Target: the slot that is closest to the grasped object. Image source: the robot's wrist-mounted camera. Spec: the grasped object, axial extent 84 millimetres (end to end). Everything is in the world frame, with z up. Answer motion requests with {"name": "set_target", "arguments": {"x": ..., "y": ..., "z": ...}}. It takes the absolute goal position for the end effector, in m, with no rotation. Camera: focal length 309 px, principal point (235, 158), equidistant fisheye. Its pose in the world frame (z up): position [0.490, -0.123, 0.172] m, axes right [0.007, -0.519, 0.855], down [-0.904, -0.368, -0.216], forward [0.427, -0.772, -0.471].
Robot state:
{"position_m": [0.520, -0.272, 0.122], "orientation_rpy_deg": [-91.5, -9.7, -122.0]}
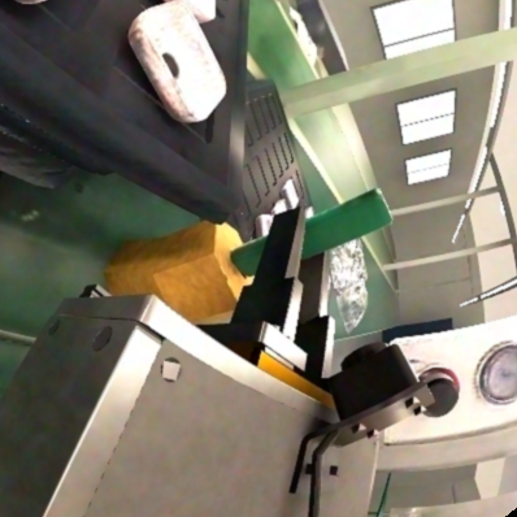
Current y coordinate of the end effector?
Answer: -0.272 m
